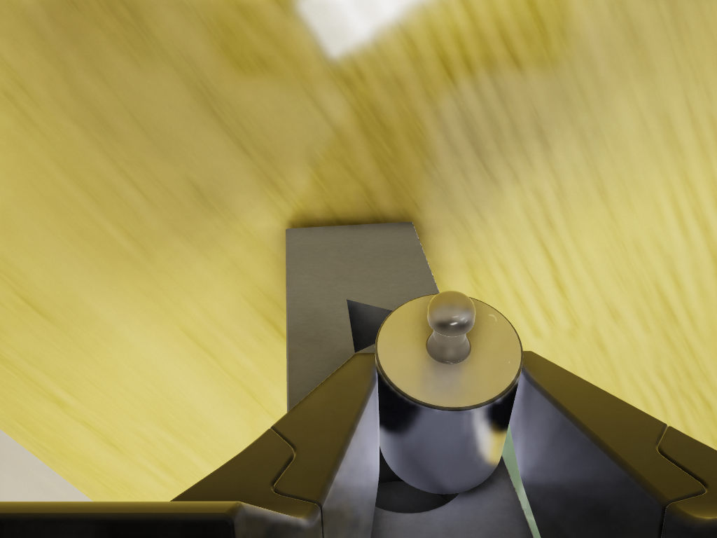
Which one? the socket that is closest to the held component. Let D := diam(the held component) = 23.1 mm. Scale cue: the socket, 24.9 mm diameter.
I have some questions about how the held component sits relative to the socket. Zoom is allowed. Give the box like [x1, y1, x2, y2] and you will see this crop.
[230, 150, 610, 530]
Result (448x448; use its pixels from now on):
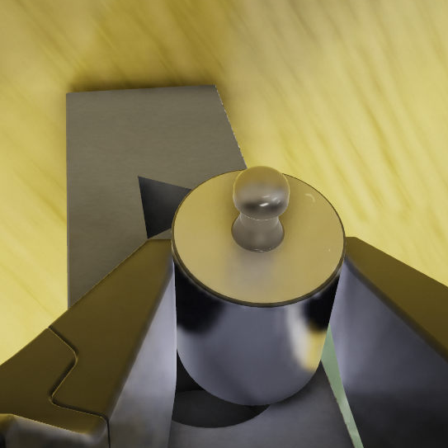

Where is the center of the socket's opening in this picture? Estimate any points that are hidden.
[205, 360]

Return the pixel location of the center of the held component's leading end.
[248, 336]

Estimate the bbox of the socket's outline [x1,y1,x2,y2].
[127, 303, 285, 427]

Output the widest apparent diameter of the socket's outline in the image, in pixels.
159 px

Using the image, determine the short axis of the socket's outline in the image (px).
123 px

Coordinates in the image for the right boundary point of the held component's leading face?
[322, 343]

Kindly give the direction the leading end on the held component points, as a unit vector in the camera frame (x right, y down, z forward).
[0.04, 0.71, 0.70]

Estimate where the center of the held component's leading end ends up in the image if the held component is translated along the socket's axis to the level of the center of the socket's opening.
[247, 347]

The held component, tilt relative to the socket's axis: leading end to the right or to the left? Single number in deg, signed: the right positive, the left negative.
0

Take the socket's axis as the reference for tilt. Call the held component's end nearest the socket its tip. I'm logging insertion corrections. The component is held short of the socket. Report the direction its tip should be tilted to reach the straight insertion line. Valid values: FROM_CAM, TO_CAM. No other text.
TO_CAM

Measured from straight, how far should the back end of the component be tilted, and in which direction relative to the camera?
13°, away from the camera

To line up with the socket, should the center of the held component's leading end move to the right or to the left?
Left

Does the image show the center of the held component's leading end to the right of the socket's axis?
Yes

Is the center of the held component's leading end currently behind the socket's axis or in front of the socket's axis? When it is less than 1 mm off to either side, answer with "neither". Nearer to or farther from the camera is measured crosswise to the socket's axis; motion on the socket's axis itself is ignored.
Behind

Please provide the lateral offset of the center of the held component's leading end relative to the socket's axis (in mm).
7.2 mm
